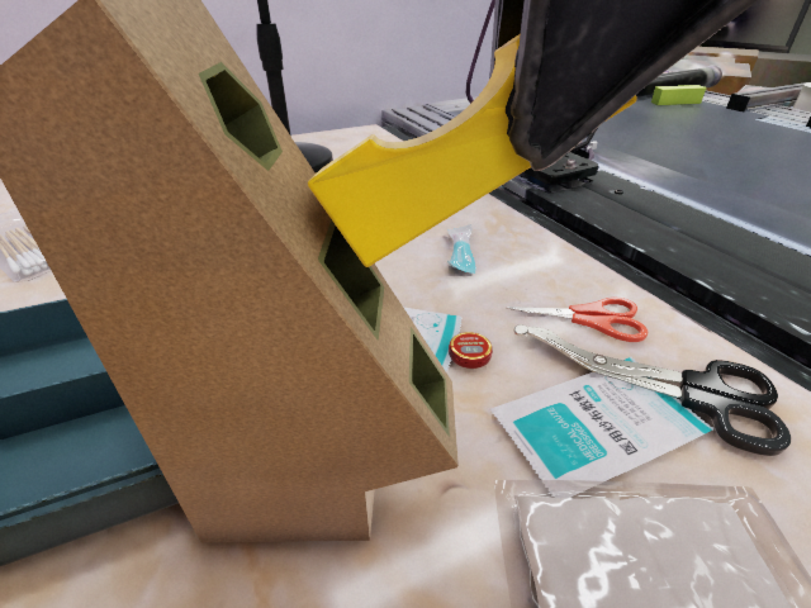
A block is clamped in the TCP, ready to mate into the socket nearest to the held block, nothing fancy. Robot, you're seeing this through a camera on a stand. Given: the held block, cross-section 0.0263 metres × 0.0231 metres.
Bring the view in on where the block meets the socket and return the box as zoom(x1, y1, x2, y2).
zoom(150, 0, 580, 430)
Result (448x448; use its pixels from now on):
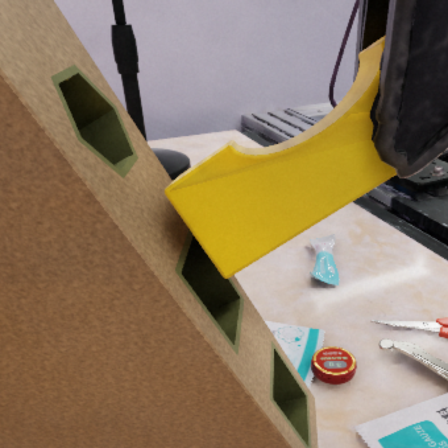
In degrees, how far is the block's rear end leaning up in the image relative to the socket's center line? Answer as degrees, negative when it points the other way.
7
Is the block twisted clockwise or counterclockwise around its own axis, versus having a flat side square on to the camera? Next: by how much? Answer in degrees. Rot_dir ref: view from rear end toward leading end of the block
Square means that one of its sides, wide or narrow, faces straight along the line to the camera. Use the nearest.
counterclockwise, 8 degrees
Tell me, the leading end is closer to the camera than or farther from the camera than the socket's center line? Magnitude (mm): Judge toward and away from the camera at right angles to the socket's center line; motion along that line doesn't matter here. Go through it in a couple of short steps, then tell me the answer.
Leading end at (199, 227), socket at (214, 287)
Gap along the axis ≈ 5.9 mm
Pushed straight in, it lands at (180, 236)
Its miss has a component of 8.8 px closer to the camera
Scale that way ≈ 1.38 px/mm
Offset = 8.8 / 1.38 = 6.4 mm
Answer: closer, 6.4 mm
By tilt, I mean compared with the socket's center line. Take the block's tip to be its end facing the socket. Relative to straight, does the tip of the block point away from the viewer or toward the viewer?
toward
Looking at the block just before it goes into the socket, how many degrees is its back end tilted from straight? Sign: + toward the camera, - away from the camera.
-8°
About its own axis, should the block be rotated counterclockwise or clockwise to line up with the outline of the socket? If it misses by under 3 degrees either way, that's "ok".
counterclockwise
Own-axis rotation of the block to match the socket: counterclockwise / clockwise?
counterclockwise
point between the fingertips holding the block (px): (348, 128)
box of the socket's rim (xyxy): [181, 229, 240, 346]
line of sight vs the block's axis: 78 degrees
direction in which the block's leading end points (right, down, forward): [-0.85, 0.50, 0.18]
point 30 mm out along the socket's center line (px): (309, 245)
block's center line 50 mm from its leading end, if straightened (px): (379, 139)
